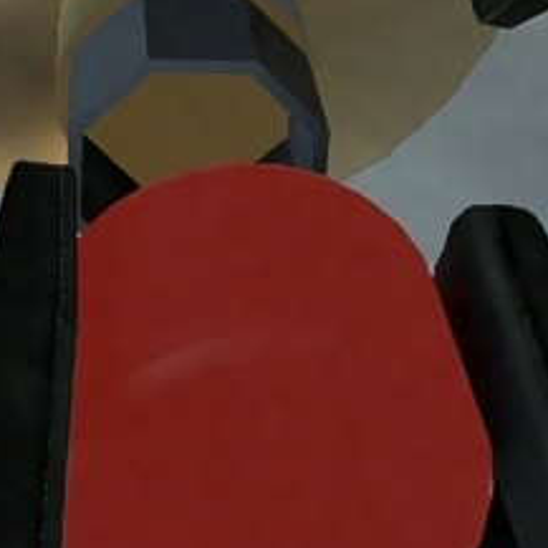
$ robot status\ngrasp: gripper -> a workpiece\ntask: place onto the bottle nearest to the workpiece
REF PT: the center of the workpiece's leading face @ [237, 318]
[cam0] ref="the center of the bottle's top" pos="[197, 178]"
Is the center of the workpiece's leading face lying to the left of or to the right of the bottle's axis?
Right
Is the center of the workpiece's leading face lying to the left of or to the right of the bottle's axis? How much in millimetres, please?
2 mm right
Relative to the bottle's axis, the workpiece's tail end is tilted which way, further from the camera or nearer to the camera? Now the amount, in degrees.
4.1° further
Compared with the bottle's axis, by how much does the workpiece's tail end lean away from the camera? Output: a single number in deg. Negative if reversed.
4.1
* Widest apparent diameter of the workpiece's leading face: 388 px
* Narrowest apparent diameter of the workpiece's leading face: 309 px
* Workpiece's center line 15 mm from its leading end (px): [258, 461]
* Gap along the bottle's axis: 21 mm
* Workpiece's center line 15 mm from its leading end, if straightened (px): [256, 449]
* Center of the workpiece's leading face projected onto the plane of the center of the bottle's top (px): [215, 177]
